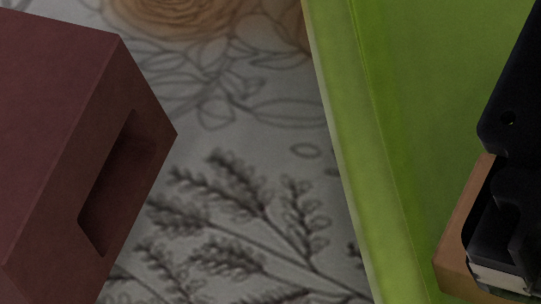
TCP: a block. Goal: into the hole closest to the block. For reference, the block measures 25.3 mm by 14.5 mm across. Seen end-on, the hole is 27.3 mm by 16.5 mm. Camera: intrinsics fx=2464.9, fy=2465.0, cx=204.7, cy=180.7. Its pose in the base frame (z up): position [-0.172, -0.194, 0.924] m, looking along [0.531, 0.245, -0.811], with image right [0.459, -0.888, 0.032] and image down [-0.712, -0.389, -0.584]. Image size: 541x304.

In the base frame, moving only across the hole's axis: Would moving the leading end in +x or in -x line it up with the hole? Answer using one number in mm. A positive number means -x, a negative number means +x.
11.4
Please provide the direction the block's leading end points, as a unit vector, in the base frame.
[0.00, 0.99, -0.14]
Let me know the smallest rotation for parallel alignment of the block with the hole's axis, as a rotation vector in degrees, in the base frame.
[-7, 0, 0]
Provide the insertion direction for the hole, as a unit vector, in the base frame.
[0.00, 0.97, -0.26]
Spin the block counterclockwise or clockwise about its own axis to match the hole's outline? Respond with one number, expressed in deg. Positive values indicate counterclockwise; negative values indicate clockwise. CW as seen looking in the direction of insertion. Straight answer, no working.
-1.5
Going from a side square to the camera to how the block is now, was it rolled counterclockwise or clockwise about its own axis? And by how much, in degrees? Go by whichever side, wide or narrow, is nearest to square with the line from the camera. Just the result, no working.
Clockwise, 21.8°
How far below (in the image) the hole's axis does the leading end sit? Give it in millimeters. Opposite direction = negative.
-9.7
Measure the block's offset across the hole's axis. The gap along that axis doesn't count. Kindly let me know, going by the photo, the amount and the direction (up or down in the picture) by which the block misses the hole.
Up, 9.7 mm
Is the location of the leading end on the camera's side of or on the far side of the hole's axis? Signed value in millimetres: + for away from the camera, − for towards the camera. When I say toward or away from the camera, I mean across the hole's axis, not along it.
6.1
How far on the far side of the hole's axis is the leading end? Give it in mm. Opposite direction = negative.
6.1
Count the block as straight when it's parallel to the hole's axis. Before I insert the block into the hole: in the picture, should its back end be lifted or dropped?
Lifted
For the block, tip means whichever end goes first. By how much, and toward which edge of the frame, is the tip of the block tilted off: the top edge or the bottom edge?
4.3° toward the top edge
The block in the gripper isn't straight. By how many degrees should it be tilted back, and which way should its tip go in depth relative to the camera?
5.4°, tip away from the camera
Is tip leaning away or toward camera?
toward
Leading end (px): x=459, y=220
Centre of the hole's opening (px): x=117, y=183
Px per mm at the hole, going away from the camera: 2.4
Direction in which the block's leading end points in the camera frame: [-0.88, -0.31, 0.36]
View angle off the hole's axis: 61.5°
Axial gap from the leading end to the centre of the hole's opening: 71.0 mm
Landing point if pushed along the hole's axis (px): x=143, y=140
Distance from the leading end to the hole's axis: 11.5 mm
